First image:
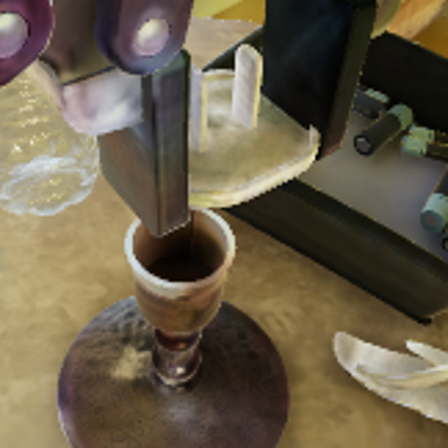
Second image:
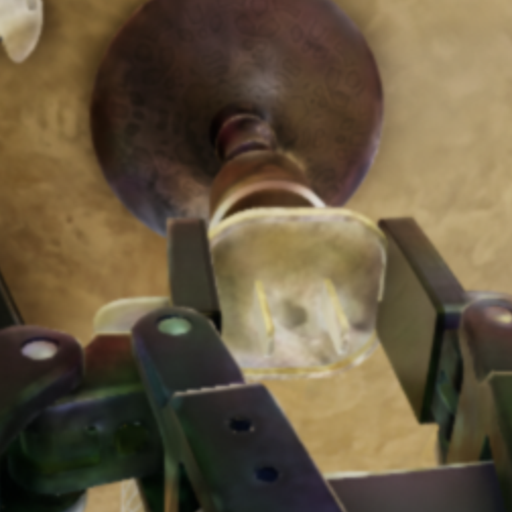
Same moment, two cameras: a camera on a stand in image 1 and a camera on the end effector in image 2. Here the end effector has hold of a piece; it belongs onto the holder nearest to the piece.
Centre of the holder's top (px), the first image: (180,243)
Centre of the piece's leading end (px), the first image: (218,137)
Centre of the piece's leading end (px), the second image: (290,291)
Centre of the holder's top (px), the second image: (270,240)
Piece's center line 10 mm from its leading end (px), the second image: (299,318)
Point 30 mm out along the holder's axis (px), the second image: (288,304)
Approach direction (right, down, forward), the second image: [-0.02, -0.32, 0.95]
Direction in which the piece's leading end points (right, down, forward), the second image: [-0.04, -0.32, 0.95]
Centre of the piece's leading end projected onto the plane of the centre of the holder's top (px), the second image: (265,202)
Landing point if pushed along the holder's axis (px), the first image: (206,264)

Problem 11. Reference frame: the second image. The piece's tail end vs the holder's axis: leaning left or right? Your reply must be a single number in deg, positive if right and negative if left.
+1.3

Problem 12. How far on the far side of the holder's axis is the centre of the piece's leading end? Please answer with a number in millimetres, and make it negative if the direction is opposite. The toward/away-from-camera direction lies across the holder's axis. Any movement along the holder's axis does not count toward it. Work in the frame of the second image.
-9.5

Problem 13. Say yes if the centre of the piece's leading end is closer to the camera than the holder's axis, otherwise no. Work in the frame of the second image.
Yes
